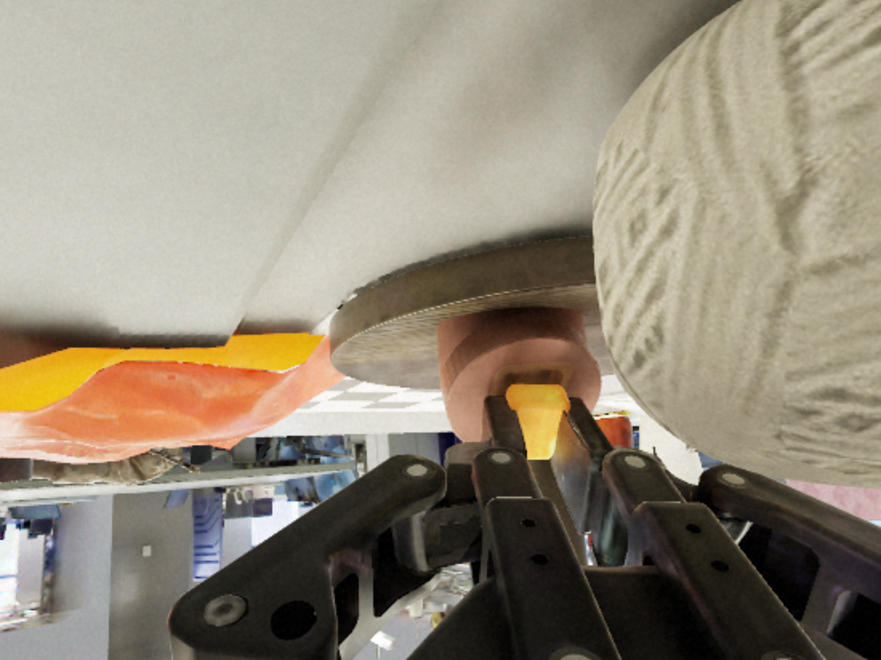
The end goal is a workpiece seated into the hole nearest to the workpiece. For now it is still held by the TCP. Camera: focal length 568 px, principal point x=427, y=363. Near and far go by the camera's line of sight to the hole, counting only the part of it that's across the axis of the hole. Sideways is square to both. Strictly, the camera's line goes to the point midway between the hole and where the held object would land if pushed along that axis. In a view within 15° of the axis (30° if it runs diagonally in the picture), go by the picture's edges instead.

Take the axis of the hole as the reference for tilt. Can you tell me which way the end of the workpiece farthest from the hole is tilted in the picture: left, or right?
Left
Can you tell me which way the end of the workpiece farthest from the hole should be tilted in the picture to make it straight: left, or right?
Right
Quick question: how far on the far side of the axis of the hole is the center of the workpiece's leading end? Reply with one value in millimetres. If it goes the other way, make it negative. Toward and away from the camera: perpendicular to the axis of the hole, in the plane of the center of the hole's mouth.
0
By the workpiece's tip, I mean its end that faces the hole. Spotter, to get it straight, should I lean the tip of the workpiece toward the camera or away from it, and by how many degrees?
Toward the camera, 8.0°
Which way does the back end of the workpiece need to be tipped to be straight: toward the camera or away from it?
The back end needs to be tipped away from the camera.
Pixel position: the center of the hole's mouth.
x=525, y=401
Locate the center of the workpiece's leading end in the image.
x=528, y=409
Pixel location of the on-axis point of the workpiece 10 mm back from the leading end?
x=533, y=431
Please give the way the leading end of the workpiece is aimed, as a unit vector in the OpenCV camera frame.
[0.02, -0.56, 0.83]
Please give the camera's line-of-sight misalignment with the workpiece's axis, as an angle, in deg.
39.2
